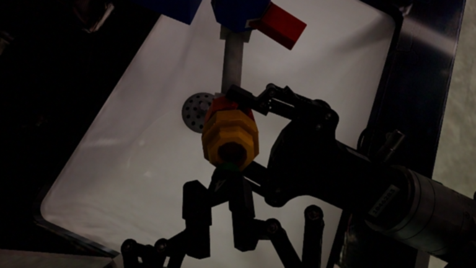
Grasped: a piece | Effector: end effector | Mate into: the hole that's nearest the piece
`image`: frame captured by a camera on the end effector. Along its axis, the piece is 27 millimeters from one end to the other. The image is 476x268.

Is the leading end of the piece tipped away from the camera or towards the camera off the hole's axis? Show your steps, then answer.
Leading end at [228, 172]
20 mm back along its center line: [222, 190]
If it were straight, that would be at [228, 194]
The difference has a component of 3.5 px towards the camera
At about 1.51 px/mm, that's 3.5 / 1.51 = 2.3 mm
Its rear end leans asin(2.3 / 20) = 7° that way, so its leading end points away from the camera
Answer: away
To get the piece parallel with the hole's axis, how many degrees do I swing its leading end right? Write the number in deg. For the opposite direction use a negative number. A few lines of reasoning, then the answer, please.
Leading end at [228, 172]
20 mm back along its center line: [222, 190]
If it were straight, that would be at [228, 194]
The difference has a component of 5.6 px left
At about 1.88 px/mm, that's 5.6 / 1.88 = 3.0 mm
Its rear end leans asin(3.0 / 20) = 9° that way, so its leading end points right
Answer: -9
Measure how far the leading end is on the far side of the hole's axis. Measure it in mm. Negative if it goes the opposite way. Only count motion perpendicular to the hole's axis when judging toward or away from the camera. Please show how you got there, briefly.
Leading end at [228, 172], hole at [231, 155]
Gap along the axis ≈ 3.8 mm
Pushed straight in, it lands at [227, 169]
Its miss has a component of 13.6 px away from the camera
Scale that way ≈ 1.41 px/mm
Offset = 13.6 / 1.41 = 9.6 mm
Answer: +9.6
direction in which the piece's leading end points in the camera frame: [0.11, -0.33, 0.94]
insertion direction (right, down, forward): [-0.04, -0.44, 0.90]
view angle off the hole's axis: 30 degrees
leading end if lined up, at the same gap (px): [231, 158]
